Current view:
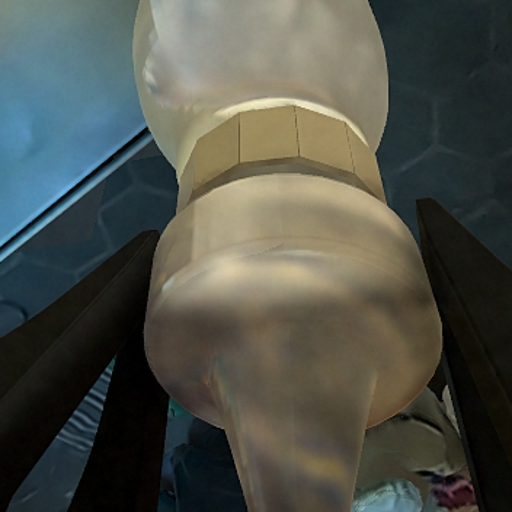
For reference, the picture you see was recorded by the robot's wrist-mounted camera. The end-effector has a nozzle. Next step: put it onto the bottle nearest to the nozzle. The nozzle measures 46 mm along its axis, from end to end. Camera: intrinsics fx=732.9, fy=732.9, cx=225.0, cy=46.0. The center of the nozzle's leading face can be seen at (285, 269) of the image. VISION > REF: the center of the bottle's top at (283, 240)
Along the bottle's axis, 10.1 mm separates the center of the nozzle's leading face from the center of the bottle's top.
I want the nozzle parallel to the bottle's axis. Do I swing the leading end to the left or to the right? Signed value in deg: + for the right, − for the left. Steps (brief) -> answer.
Leading end at (285, 269)
30 mm back along its center line: (282, 446)
If it were straight, that would be at (295, 447)
The difference has a component of 13.6 px to the left
At about 7.69 px/mm, that's 13.6 / 7.69 = 1.8 mm
Its rear end leans asin(1.8 / 30) = 3° that way, so its leading end points to the right
Answer: -3

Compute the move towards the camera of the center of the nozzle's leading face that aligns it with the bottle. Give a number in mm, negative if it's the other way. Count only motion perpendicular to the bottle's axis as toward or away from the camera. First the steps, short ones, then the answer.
Leading end at (285, 269), bottle at (283, 240)
Gap along the axis ≈ 10.1 mm
Pushed straight on, it lands at (282, 224)
Its miss has a component of 16.3 px nearer to the camera
Scale that way ≈ 4.06 px/mm
Offset = 16.3 / 4.06 = 4.0 mm
Answer: -4.0
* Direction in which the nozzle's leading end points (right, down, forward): [0.08, -0.51, 0.86]
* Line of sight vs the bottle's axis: 46 deg
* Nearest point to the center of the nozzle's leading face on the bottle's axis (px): (285, 285)
